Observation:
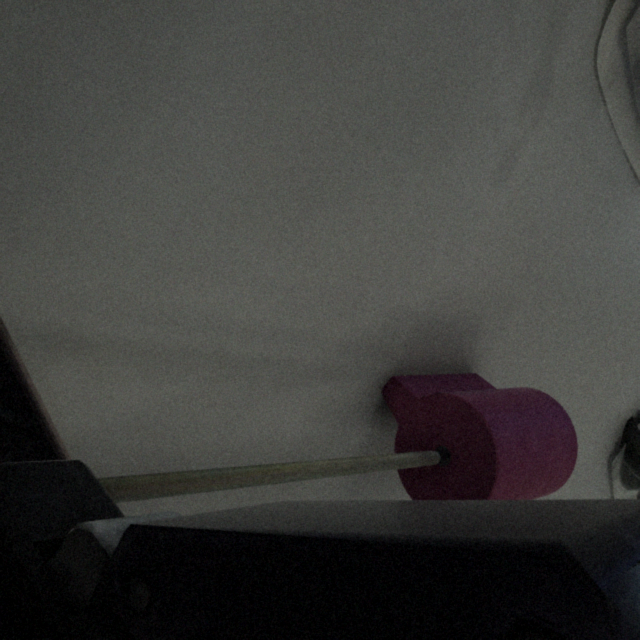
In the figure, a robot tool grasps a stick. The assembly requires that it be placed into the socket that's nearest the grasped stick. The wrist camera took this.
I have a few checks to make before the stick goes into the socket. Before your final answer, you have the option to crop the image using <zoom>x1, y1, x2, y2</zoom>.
<zoom>380, 410, 480, 510</zoom>
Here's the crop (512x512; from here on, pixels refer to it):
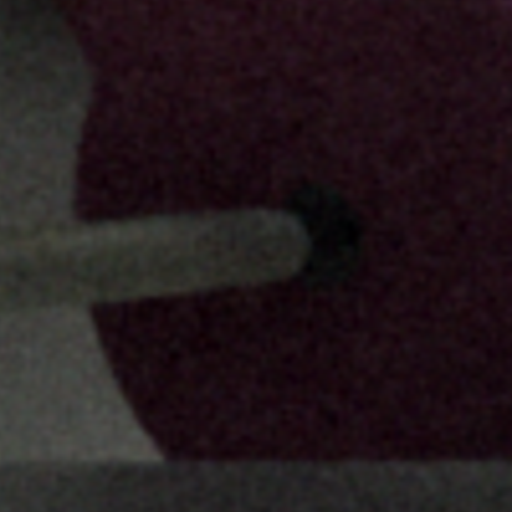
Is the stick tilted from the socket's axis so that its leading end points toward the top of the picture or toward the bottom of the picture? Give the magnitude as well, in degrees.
down, 2°
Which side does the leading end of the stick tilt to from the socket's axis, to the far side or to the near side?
far side
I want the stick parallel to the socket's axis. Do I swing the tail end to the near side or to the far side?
far side
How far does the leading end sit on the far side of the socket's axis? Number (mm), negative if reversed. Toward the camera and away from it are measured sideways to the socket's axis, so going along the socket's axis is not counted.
2
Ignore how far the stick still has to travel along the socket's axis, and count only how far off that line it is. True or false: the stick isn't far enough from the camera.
False
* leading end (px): (288, 242)
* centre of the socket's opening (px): (319, 236)
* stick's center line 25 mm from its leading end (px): (56, 266)
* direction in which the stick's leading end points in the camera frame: [0.67, 0.09, 0.74]
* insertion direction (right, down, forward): [0.72, 0.03, 0.69]
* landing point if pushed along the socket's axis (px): (296, 241)
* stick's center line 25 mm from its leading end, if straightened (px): (31, 286)
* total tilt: 5°
